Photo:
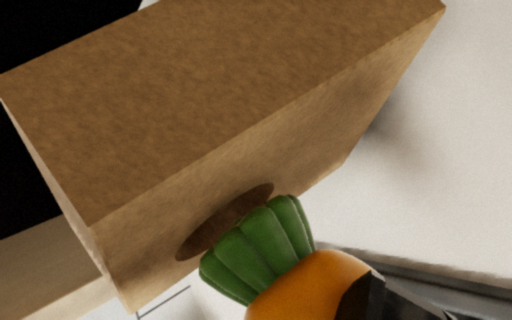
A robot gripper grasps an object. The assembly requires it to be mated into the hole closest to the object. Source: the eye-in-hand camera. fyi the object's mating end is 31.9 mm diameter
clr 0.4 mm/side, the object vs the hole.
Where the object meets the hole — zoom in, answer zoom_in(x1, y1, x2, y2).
zoom_in(130, 90, 360, 320)
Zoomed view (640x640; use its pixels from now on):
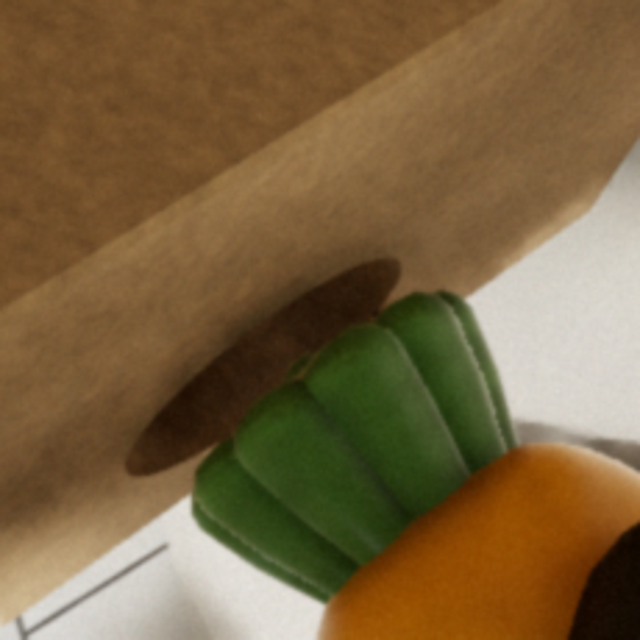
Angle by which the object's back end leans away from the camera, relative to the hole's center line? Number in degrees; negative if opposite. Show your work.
If it were straight, the object would be seen about 78° from end-on
It's seen about 79° from end-on
Its back end leans 79 - 78 = 1° farther from the camera, so its leading end points closer to the camera
So: 1
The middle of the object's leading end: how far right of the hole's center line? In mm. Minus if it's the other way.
2.3
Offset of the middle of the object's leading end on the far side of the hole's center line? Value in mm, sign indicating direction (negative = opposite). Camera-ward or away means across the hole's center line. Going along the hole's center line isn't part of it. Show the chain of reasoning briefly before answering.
Leading end at x=295, y=365, hole at x=267, y=369
Gap along the axis ≈ 2.7 mm
Pushed straight in, it lands at x=278, y=342
Its miss has a component of 14.3 px closer to the camera
Scale that way ≈ 2.31 px/mm
Offset = 14.3 / 2.31 = 6.2 mm
So: -6.2
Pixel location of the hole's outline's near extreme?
x=241, y=337
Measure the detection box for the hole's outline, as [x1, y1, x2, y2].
[124, 258, 401, 476]
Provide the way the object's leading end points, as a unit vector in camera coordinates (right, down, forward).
[-0.62, -0.74, 0.26]
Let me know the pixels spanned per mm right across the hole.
10.5
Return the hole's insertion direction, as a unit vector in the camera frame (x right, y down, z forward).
[-0.61, -0.75, 0.27]
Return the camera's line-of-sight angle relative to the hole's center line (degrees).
78 degrees
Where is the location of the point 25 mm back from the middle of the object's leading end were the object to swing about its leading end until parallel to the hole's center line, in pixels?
x=468, y=588
